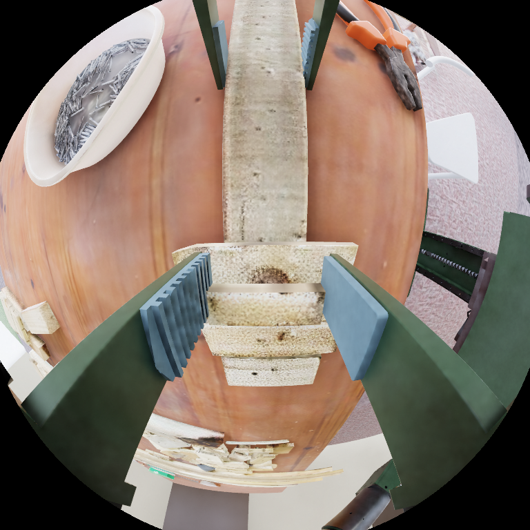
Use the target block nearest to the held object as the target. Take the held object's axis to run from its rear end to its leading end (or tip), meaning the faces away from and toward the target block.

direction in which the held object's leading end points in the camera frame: [0.00, -0.33, 0.94]
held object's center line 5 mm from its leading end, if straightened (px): (265, 305)
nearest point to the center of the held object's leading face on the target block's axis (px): (265, 309)
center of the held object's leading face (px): (265, 300)
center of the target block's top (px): (265, 288)
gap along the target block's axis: 23 mm
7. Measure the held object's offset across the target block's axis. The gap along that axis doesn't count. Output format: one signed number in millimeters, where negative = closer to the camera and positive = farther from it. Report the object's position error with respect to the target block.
-5
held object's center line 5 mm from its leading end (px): (265, 305)
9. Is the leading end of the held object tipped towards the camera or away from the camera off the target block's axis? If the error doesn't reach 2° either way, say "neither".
neither
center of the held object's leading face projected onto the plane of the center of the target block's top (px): (265, 280)
